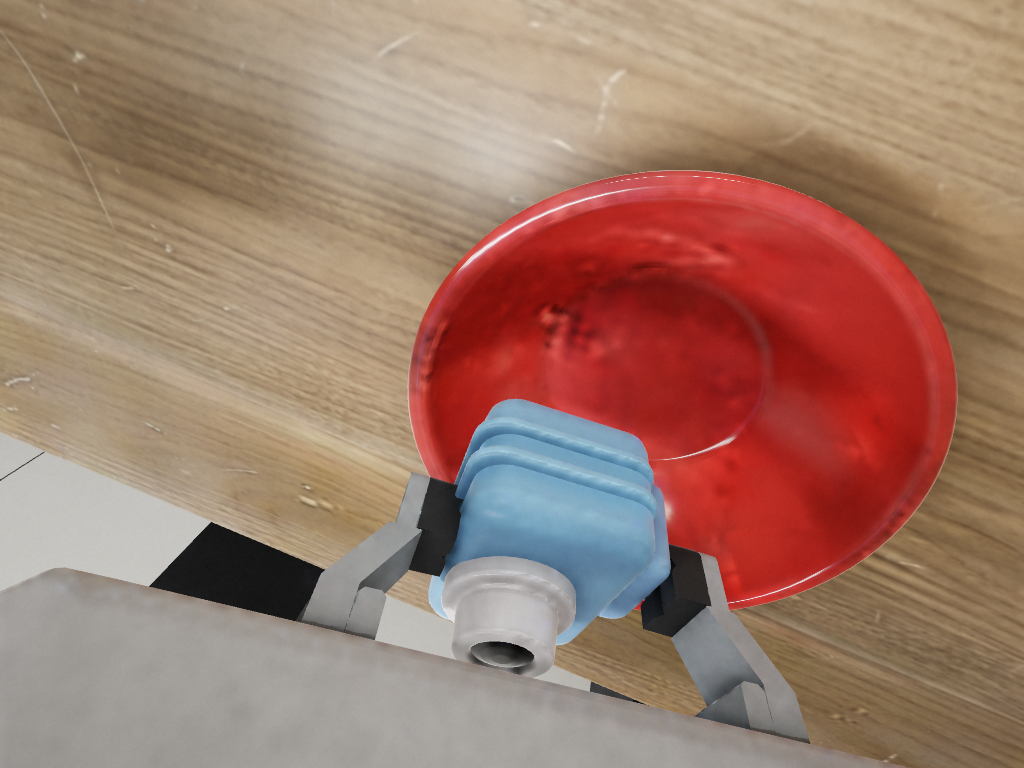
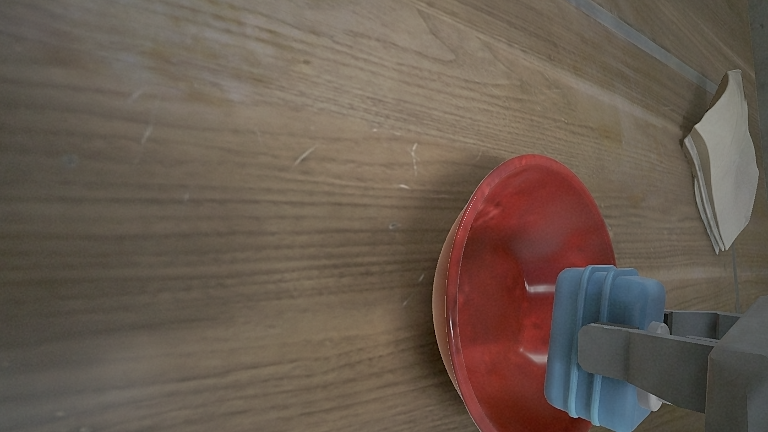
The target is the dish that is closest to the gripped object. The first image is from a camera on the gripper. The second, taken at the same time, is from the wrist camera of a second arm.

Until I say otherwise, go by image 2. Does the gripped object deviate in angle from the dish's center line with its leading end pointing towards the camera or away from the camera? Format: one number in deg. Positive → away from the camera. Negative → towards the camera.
-10

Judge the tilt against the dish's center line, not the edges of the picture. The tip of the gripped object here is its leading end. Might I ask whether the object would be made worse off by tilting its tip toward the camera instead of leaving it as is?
Yes

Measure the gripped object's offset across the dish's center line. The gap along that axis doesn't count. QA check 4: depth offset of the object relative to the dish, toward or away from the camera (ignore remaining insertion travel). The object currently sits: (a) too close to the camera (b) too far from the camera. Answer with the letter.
a

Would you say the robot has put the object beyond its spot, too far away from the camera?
No

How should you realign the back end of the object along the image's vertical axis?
Tilt it up

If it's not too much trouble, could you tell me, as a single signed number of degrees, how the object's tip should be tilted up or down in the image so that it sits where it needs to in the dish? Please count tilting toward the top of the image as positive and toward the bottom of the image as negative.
-8°

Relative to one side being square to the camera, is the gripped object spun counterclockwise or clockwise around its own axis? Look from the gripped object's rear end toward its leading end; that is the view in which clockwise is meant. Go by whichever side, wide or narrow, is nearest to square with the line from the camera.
Counterclockwise

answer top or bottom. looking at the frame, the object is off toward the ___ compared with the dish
bottom

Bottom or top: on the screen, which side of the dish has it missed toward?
bottom
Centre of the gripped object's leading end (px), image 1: [540, 475]
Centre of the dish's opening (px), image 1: [650, 442]
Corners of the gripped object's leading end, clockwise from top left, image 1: [501, 388], [650, 434], [568, 542], [450, 509]
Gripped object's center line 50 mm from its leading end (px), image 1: [524, 648]
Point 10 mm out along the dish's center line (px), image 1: [650, 461]
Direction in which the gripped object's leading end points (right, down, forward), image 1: [0.11, -0.67, 0.74]
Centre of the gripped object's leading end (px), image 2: [565, 330]
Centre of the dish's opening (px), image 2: [553, 301]
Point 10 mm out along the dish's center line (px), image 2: [570, 302]
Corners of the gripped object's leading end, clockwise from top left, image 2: [554, 269], [587, 268], [574, 383], [540, 403]
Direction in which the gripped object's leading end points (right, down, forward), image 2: [-0.74, -0.08, 0.67]
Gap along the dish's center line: 23.8 mm
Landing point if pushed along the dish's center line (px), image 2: [521, 326]
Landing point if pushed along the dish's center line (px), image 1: [551, 430]
